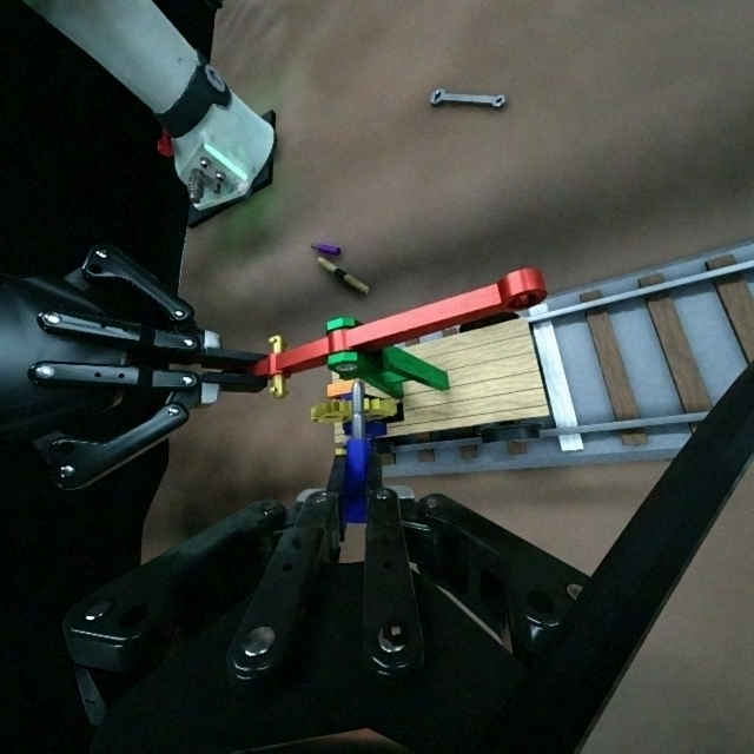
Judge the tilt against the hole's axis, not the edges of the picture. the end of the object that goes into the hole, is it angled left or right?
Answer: right
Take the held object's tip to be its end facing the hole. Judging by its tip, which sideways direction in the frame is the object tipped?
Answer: Right
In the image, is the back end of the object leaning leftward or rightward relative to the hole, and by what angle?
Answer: Leftward, 3.0°
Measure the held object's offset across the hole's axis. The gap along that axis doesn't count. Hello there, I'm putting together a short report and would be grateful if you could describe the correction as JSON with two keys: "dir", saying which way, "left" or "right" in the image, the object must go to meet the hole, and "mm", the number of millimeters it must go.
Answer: {"dir": "left", "mm": 5.5}
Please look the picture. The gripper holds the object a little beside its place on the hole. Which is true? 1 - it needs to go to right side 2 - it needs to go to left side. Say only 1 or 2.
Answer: 2
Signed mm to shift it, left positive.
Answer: 5.5 mm
